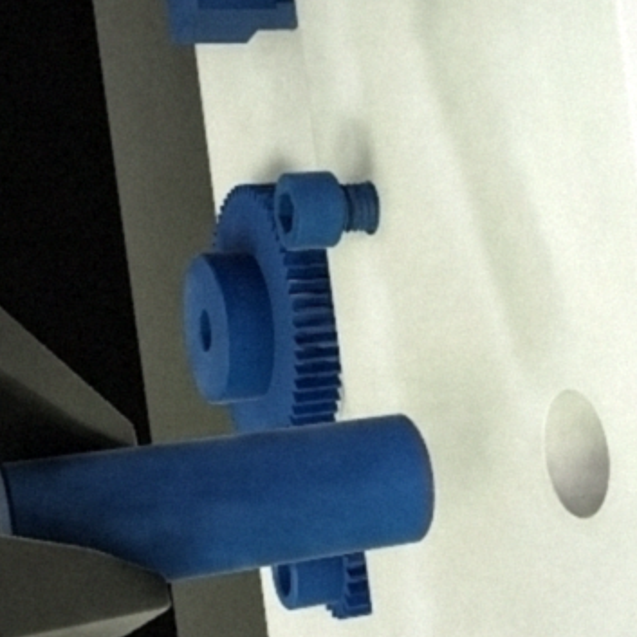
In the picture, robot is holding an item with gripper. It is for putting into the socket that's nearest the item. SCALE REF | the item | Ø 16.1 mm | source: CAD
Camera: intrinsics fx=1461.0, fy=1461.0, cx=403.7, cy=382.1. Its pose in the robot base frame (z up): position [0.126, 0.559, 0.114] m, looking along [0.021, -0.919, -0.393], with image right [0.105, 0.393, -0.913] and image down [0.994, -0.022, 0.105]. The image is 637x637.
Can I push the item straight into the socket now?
Yes. It's lined up and straight, so guide it straight in.
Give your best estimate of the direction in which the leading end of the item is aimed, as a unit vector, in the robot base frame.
[0.00, 0.03, -1.00]
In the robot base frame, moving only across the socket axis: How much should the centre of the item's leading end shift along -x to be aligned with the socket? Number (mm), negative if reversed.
+0.1
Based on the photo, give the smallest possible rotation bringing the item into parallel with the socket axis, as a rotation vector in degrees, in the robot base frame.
[-2, 0, 0]
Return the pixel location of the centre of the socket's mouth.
(574, 453)
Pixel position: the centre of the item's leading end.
(410, 477)
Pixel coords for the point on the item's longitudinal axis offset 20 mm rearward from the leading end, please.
(255, 499)
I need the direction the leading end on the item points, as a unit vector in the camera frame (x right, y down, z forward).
[0.93, -0.11, 0.36]
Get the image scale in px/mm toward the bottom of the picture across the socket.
7.7
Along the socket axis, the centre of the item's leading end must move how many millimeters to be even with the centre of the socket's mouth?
23.3 mm
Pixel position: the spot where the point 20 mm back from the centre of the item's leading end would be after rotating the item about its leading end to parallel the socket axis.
(257, 499)
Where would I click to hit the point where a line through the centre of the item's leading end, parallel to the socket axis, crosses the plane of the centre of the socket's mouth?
(573, 454)
